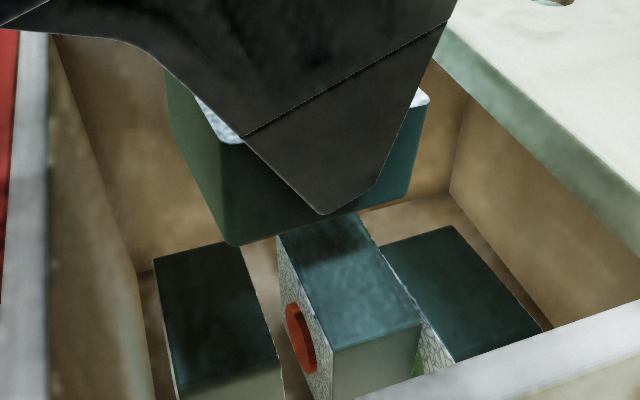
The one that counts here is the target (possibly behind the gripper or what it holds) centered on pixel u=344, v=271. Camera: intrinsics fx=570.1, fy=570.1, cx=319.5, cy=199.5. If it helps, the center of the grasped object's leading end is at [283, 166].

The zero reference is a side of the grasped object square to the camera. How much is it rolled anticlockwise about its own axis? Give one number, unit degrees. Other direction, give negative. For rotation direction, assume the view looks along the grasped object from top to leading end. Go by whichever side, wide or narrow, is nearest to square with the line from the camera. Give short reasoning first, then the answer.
Across its leading end, its midline runs from [195, 186] to [362, 148]
Square to the camera, that would run from [192, 161] to [373, 171]
So it's rolled about 25° anticlockwise
Answer: +25
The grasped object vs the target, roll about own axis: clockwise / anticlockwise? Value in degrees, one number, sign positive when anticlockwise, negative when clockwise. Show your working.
Across its leading end, its midline runs from [195, 186] to [362, 148]
Matched to the target, that would run from [193, 182] to [365, 152]
So it's rolled about 5° anticlockwise
Answer: +5
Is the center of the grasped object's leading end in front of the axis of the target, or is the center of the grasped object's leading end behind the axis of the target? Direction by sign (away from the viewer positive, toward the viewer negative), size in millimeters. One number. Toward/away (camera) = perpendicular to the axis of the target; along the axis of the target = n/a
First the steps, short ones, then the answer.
Leading end at [283, 166], target at [344, 271]
Gap along the axis ≈ 25.9 mm
Pushed straight on, it lands at [289, 252]
Its miss has a component of 20.2 px away from the viewer
Scale that way ≈ 3.32 px/mm
Offset = 20.2 / 3.32 = 6.1 mm
Answer: +6.1
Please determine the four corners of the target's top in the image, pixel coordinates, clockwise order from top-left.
[274, 229], [355, 207], [425, 320], [329, 353]
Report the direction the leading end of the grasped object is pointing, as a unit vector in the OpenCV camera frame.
[-0.08, 0.74, 0.67]
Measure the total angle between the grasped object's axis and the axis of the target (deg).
5
